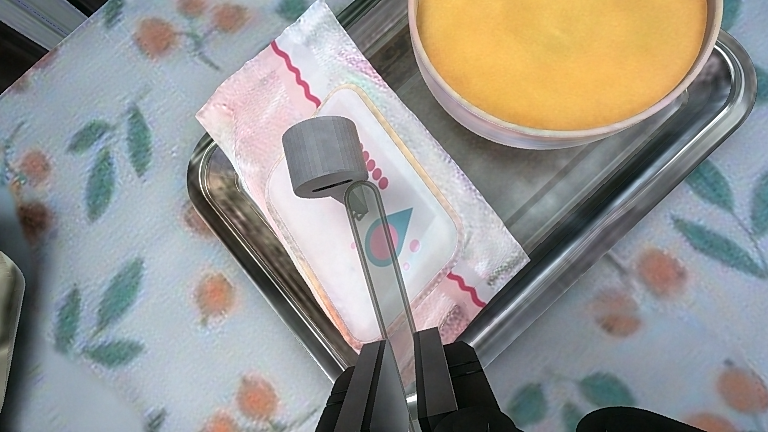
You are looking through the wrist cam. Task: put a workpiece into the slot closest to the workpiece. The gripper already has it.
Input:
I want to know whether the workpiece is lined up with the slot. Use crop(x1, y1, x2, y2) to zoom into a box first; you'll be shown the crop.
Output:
crop(260, 130, 470, 340)
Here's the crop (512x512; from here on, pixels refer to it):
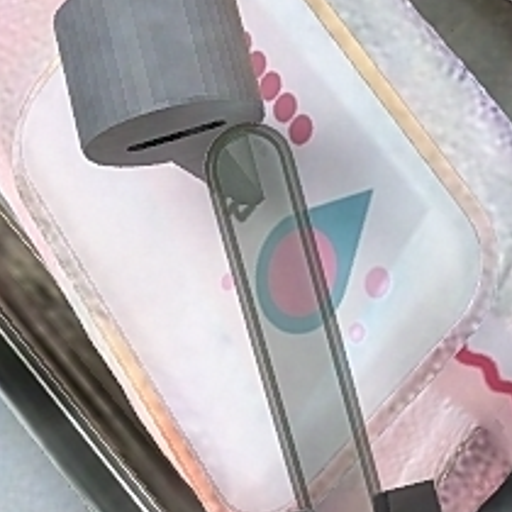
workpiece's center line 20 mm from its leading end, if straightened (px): (283, 300)
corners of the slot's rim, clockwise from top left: (123, 148), (223, 118), (227, 124), (131, 153)
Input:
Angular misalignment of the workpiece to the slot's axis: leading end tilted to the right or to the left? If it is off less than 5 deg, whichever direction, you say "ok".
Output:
ok
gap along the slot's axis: 0.5 mm
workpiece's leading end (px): (236, 124)
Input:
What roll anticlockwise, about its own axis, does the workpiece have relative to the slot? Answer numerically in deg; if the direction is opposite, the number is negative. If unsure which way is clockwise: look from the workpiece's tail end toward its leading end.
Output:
19
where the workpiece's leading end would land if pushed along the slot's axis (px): (235, 120)
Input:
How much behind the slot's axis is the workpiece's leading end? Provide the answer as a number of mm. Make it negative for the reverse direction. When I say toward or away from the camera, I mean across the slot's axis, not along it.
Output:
-0.6
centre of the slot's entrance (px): (176, 136)
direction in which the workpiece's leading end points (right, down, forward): [-0.27, -0.96, -0.01]
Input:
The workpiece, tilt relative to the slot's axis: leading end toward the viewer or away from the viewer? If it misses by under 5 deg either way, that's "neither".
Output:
toward
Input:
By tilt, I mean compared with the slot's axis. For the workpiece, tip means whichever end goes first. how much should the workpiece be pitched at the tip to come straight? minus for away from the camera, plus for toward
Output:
-10°
